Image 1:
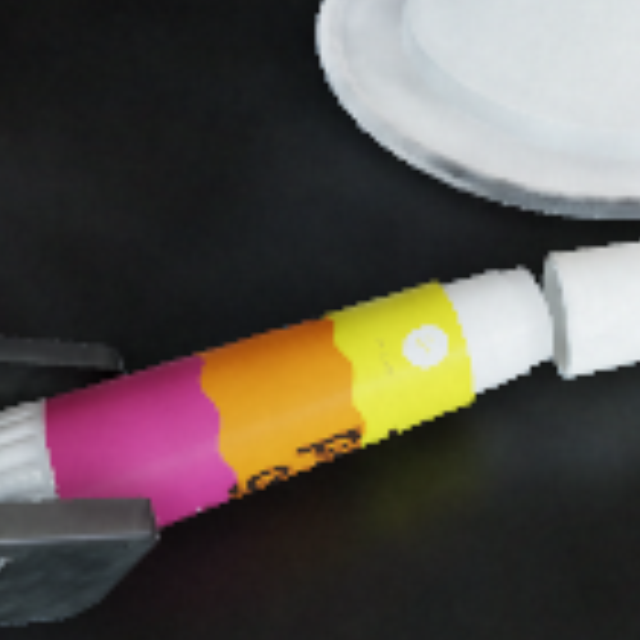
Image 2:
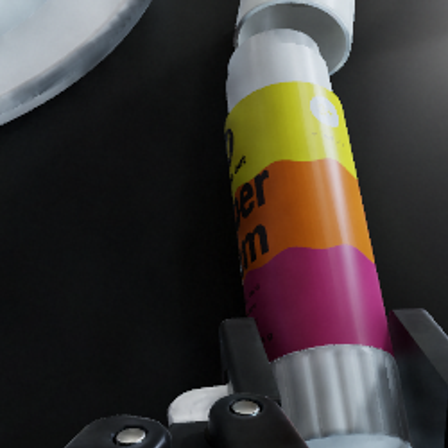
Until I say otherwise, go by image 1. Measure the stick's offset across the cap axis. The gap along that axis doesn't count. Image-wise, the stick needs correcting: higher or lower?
Lower
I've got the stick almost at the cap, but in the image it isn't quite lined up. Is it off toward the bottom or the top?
top
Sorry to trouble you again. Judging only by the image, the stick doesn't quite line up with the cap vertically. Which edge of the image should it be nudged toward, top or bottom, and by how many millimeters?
Bottom, 1.6 mm
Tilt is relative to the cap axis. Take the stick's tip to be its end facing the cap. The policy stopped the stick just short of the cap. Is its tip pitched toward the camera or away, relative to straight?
Its tip is pitched away from the camera.
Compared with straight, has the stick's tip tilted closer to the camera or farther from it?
Farther from the camera.
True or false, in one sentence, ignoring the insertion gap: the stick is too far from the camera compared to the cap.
True, it is too far from the camera.
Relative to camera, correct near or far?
Near
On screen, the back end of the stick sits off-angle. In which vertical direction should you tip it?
Up
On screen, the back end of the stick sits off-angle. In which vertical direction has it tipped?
Down
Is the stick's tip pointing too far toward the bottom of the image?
No
